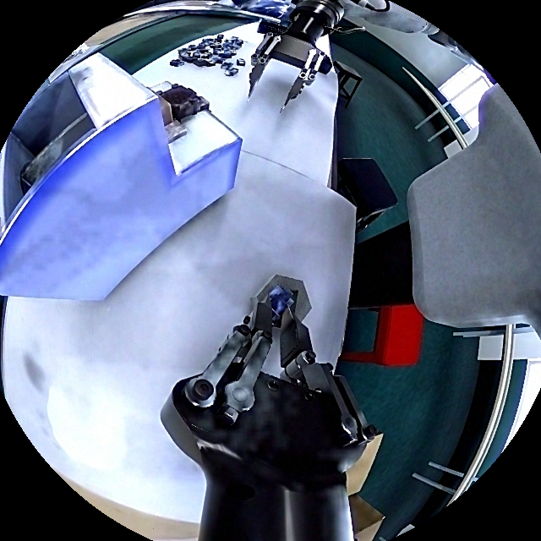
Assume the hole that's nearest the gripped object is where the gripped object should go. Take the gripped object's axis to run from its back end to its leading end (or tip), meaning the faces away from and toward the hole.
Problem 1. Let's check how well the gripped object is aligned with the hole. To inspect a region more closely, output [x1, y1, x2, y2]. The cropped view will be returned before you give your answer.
[230, 260, 330, 360]
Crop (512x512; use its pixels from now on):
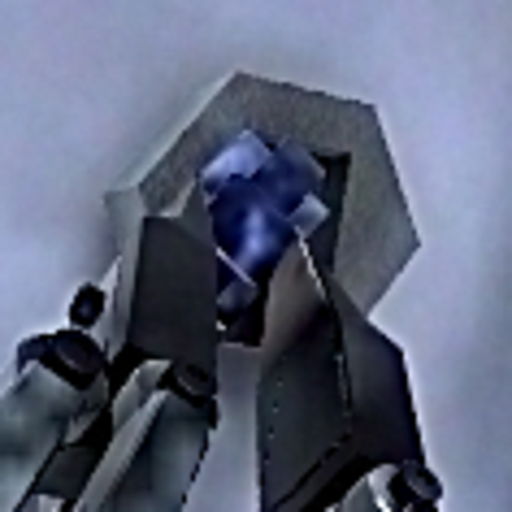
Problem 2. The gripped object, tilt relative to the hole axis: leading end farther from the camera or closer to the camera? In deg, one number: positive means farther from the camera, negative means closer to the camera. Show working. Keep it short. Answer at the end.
If it were straight, the gripped object would be seen about 19° from end-on
It's seen about 19° from end-on
Its back end leans 19 - 19 = 0°
=> 0
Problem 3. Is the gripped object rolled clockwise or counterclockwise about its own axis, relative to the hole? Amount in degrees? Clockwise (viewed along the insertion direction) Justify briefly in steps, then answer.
Across its leading end, its midline runs from [180, 191] to [259, 270]
Matched to the hole, that would run from [166, 219] to [272, 242]
So it's rolled about 33° clockwise
=> clockwise, 33°
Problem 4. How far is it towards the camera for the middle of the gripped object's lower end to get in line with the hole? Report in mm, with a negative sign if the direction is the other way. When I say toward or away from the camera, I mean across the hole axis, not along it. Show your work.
Leading end at [220, 231], hole at [287, 217]
Gap along the axis ≈ 0.4 mm
Pushed straight in, it lands at [219, 231]
Its miss has a component of 69.0 px closer to the camera
Scale that way ≈ 5.55 px/mm
Offset = 69.0 / 5.55 = 12.4 mm
=> -12.4
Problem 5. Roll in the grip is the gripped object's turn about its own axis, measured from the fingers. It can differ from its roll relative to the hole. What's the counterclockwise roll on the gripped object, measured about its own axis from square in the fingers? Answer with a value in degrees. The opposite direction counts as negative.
-17
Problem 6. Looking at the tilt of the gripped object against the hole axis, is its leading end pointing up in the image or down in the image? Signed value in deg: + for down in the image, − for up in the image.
0
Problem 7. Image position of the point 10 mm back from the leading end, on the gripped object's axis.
[241, 228]
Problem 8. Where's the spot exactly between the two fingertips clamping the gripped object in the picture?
[237, 203]
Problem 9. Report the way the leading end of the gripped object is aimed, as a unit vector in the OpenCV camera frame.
[-0.32, 0.20, 0.93]
